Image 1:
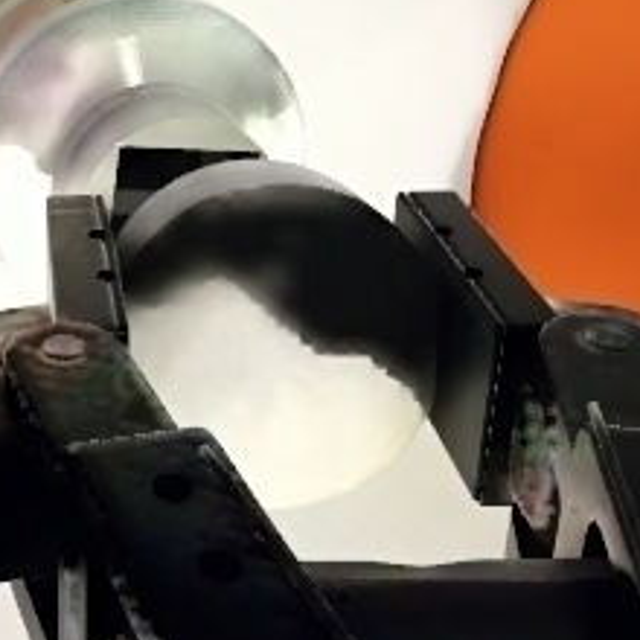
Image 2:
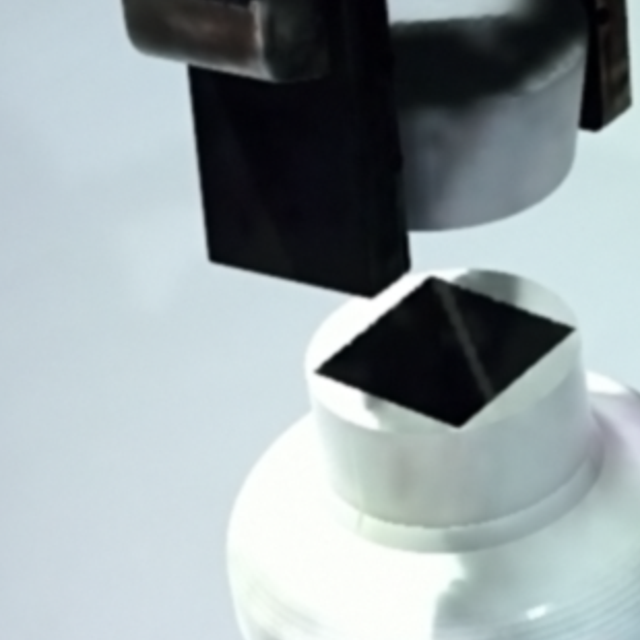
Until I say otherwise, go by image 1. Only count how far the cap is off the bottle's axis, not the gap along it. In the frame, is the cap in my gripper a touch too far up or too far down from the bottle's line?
down
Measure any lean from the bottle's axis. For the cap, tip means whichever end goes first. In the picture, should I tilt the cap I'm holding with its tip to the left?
Yes
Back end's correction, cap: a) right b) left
a
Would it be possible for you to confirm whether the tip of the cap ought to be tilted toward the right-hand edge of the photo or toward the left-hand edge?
It ought to be tilted toward the left-hand edge.
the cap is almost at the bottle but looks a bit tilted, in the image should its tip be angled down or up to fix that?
its tip should be angled up.
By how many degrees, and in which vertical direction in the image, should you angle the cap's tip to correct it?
8.6° up
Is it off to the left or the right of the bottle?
right
